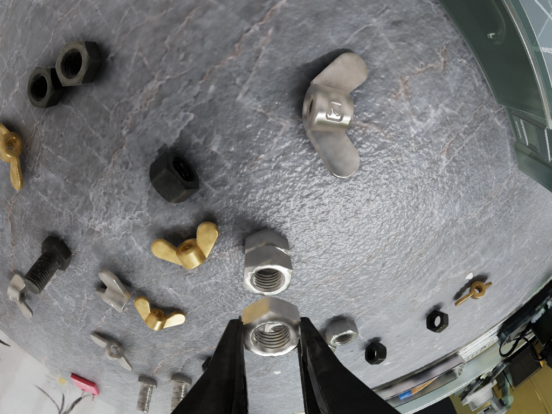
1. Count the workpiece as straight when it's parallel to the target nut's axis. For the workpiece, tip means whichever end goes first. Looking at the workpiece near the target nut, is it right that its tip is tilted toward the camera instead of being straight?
No
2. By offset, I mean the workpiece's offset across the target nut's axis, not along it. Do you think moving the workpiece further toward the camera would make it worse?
No
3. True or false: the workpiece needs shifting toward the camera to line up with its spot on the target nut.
True
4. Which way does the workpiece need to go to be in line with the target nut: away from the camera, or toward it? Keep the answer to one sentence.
It needs to go toward the camera.
